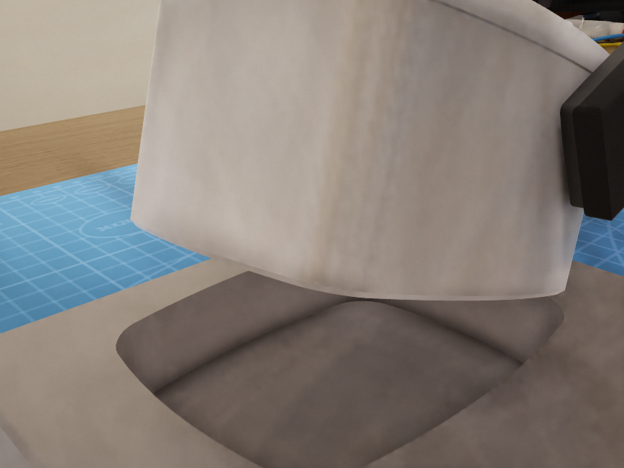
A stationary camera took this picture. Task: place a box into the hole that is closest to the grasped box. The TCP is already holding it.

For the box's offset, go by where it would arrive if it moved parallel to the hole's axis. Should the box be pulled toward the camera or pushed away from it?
pulled
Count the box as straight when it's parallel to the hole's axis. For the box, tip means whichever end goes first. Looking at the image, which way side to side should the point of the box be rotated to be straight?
Right
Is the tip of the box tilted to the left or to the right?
The tip is tilted to the left.
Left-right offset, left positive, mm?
-1.4 mm
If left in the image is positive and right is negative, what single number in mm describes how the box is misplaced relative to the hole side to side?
-1.4 mm
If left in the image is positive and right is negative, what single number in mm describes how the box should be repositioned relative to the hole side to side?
+1.4 mm
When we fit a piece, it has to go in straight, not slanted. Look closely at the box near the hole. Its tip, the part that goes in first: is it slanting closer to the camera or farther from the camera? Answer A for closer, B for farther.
A
